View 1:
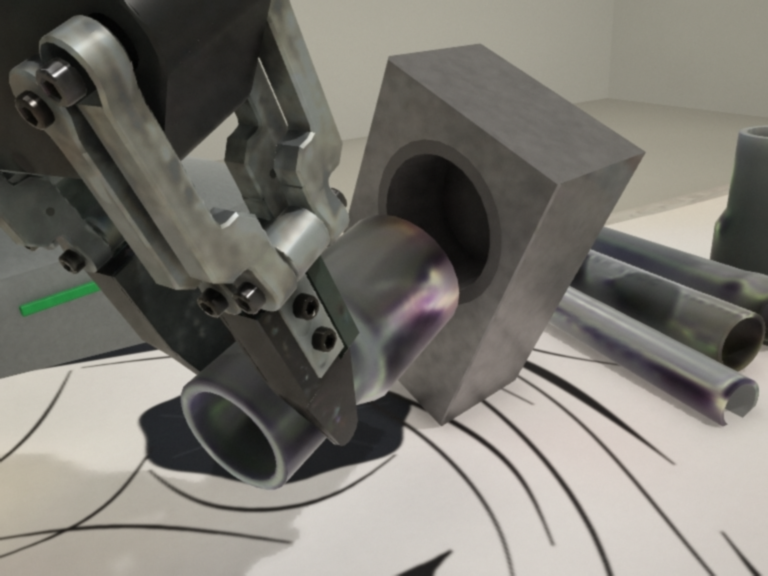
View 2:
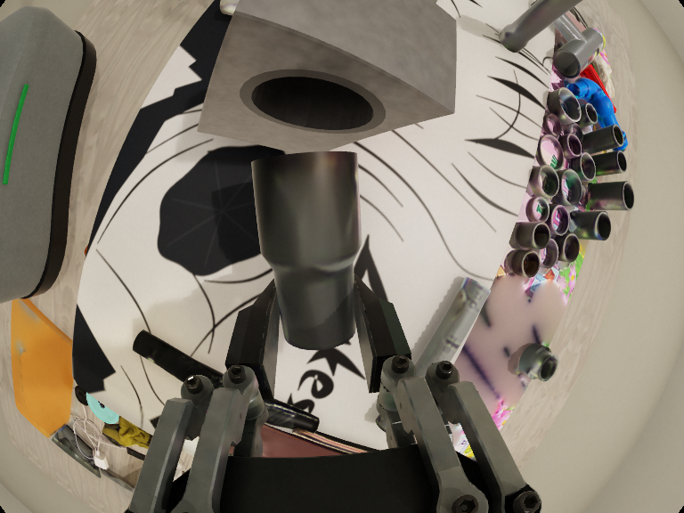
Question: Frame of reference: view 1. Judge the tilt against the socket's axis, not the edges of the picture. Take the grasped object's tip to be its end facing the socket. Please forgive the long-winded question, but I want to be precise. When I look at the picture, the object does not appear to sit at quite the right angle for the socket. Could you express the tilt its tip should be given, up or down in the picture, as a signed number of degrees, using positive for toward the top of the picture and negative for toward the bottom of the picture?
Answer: -15.2°

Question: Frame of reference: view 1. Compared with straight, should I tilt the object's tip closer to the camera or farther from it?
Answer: Closer to the camera.

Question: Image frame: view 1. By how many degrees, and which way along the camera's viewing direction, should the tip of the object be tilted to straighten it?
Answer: 7.7° toward the camera

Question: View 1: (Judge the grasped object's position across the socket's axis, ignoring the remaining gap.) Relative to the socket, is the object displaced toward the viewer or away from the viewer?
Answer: Away from the viewer

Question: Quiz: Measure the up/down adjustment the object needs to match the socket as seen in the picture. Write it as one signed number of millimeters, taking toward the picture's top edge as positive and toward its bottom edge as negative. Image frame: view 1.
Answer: +11.2 mm

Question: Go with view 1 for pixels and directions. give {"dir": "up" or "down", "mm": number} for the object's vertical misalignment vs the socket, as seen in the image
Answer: {"dir": "down", "mm": 11.2}

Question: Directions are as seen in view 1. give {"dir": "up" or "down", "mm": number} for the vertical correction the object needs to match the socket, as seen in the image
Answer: {"dir": "up", "mm": 11.2}
